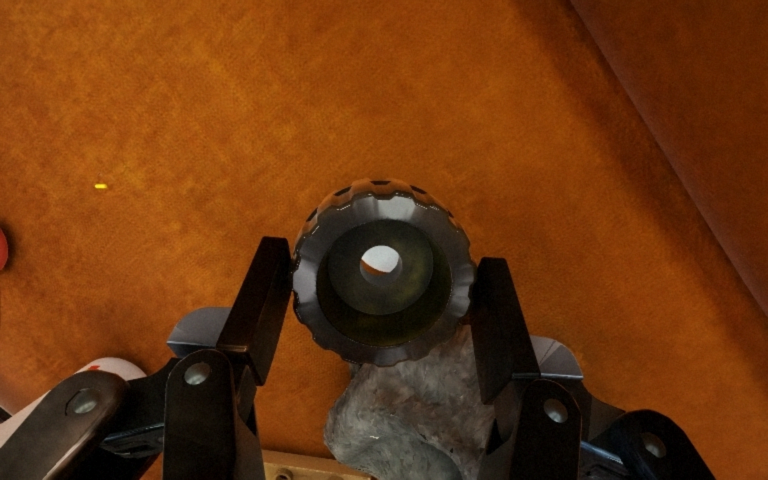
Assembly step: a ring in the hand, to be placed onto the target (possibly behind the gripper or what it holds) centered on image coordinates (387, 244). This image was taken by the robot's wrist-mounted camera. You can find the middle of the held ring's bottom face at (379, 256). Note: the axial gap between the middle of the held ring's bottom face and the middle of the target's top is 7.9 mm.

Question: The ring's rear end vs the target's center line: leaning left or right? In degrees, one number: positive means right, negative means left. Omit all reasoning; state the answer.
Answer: 8.9

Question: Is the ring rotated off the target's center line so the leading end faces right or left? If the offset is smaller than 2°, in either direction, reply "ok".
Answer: Left

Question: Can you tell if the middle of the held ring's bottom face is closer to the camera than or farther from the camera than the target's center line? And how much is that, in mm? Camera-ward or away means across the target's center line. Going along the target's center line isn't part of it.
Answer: 2.9 mm farther

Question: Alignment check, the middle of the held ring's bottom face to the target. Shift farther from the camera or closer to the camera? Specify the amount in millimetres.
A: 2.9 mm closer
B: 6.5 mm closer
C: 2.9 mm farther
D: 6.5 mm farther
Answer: A

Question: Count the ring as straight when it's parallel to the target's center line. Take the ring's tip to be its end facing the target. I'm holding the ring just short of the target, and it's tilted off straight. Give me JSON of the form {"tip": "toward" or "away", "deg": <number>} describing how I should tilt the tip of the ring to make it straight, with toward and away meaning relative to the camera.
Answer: {"tip": "toward", "deg": 6.8}

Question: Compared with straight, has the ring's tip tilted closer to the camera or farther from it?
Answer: Farther from the camera.

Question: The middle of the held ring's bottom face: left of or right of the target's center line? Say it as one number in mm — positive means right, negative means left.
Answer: -1.8

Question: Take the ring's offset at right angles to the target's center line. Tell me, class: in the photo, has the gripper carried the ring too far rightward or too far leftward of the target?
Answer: It has carried it too far leftward.
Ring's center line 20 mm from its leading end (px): (382, 273)
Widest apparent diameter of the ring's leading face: 155 px
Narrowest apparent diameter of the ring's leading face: 148 px
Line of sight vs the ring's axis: 17.1°
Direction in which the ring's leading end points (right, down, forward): [-0.07, -0.24, 0.97]
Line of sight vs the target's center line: 19.4°
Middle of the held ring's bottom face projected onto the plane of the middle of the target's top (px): (381, 249)
